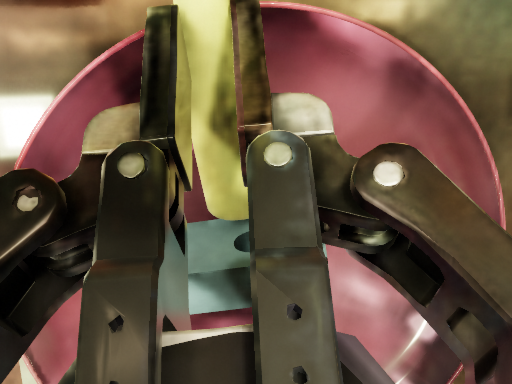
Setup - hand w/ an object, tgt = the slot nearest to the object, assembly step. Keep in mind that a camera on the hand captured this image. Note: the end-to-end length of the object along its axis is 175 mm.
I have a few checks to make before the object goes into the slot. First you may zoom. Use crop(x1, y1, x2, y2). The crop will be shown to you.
crop(90, 10, 350, 270)
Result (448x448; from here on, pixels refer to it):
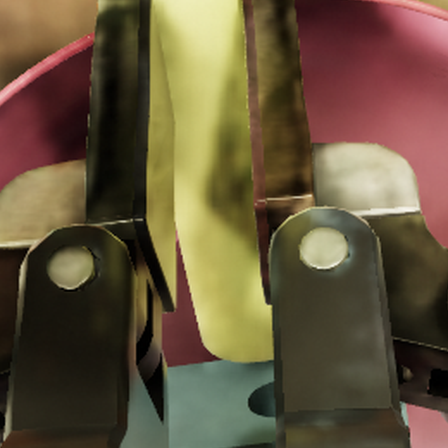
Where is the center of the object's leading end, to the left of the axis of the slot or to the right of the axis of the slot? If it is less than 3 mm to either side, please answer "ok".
left
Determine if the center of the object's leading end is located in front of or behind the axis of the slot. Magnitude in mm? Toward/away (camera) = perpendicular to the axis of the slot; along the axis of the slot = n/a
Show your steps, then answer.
Leading end at (258, 356), slot at (302, 395)
Gap along the axis ≈ 3.0 mm
Pushed straight in, it lands at (260, 365)
Its miss has a component of 38.7 px away from the viewer
Scale that way ≈ 3.95 px/mm
Offset = 38.7 / 3.95 = 9.8 mm
Final answer: 9.8 mm behind
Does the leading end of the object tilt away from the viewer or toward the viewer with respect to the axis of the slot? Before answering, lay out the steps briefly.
If it were straight, the object would be seen about 41° from end-on
It's seen about 37° from end-on
Its back end leans 41 - 37 = 4° toward the viewer, so its leading end points away from the viewer
Final answer: away
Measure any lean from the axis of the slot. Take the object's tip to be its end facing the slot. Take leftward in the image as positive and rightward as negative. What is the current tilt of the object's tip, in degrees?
3°
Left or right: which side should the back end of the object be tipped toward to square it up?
Left
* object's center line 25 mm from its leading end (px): (243, 271)
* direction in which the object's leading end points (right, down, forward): [0.08, 0.63, 0.77]
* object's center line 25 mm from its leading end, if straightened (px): (233, 267)
